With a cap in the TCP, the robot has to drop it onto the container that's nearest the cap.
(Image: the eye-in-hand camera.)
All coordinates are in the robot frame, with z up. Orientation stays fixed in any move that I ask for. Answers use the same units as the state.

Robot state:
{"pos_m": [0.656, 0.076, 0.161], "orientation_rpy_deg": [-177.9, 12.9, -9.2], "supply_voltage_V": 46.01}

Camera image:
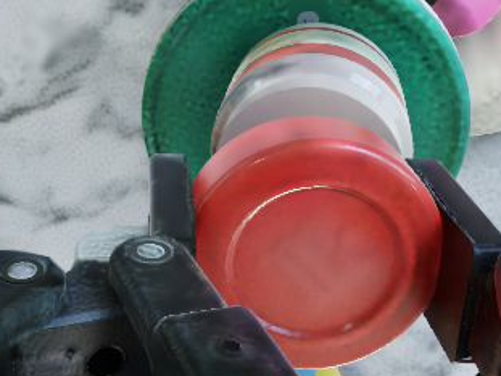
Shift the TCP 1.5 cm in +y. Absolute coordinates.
[0.656, 0.091, 0.161]
